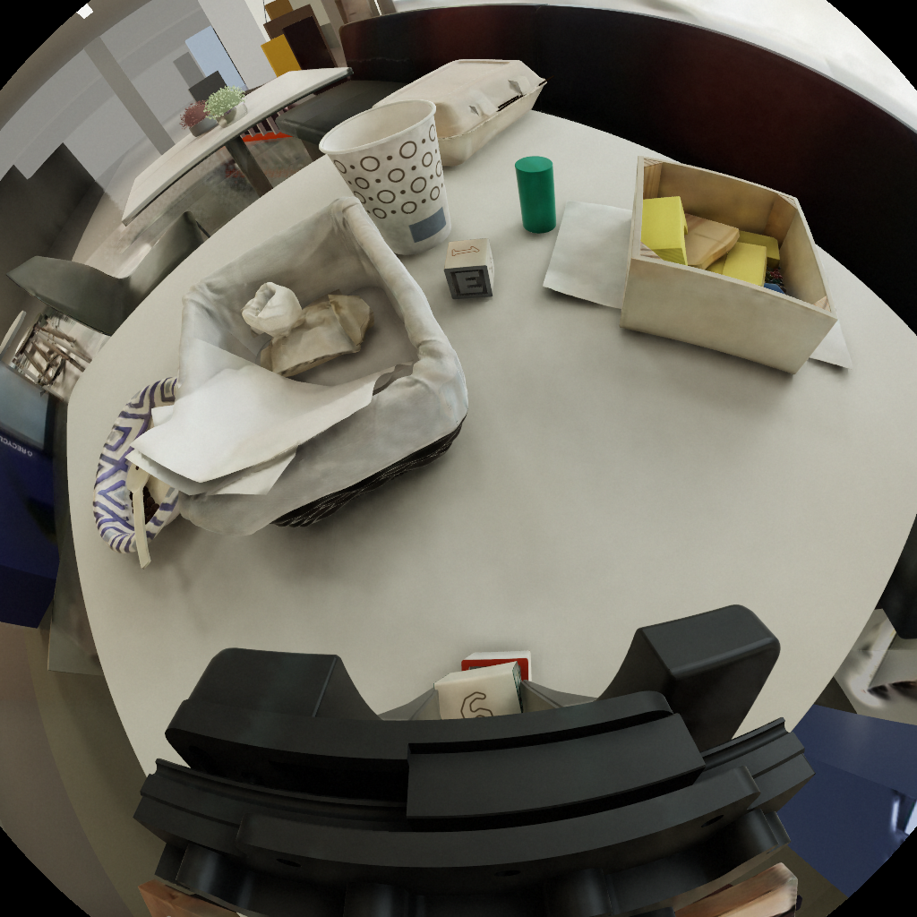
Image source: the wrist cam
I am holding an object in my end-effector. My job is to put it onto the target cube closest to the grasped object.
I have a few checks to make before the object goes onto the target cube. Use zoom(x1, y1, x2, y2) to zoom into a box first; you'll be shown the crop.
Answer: zoom(400, 600, 560, 760)
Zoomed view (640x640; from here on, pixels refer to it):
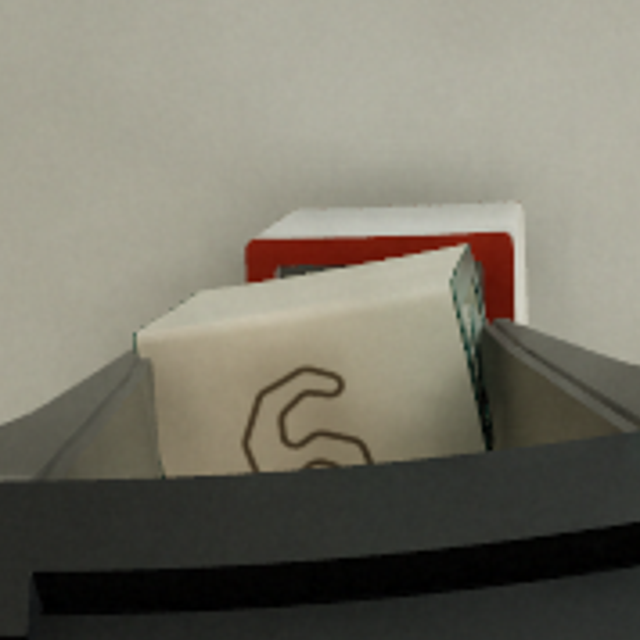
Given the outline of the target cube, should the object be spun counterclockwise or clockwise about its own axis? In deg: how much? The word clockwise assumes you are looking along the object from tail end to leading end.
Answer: Clockwise, 10 deg
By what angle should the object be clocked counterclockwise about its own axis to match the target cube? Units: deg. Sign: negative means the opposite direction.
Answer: -10
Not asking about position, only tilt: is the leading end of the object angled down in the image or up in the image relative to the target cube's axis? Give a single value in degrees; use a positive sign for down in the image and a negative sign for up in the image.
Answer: 0
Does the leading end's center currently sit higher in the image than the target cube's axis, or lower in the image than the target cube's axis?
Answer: Lower
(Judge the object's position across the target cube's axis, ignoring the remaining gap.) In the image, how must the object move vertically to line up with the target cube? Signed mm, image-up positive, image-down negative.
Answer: +3.2 mm
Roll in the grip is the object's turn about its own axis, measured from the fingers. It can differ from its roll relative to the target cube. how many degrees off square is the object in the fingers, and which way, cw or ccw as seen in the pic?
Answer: 7° ccw
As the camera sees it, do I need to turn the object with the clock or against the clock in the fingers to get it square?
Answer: with
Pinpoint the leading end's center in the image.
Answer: (360, 392)
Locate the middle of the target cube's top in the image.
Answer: (381, 362)
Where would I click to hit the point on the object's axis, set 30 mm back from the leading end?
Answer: (320, 458)
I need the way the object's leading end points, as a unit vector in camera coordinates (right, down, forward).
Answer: [0.19, 0.36, 0.91]
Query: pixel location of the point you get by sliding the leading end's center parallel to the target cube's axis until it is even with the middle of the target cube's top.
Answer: (362, 389)
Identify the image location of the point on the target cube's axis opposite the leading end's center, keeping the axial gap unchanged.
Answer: (379, 365)
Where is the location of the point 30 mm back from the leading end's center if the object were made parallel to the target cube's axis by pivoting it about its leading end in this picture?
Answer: (317, 459)
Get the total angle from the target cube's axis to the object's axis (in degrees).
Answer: 1 deg
